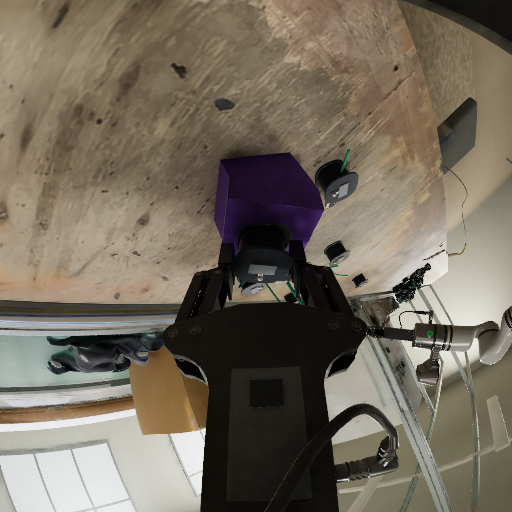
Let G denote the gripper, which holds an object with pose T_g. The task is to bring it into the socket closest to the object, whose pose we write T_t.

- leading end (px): (261, 241)
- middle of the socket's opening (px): (265, 240)
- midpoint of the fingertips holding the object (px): (261, 254)
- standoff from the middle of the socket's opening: 2.1 mm
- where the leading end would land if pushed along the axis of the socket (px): (261, 238)
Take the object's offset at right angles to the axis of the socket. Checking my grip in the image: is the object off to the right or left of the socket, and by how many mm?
Left, 3.2 mm
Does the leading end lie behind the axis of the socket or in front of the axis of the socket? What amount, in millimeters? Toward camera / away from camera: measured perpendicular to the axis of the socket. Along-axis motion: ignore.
in front, 2.0 mm
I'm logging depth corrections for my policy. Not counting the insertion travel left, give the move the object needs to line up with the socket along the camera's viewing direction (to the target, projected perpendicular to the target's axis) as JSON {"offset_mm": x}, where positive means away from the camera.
{"offset_mm": 2.0}
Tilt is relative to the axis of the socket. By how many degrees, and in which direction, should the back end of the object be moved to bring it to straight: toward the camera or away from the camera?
3°, away from the camera
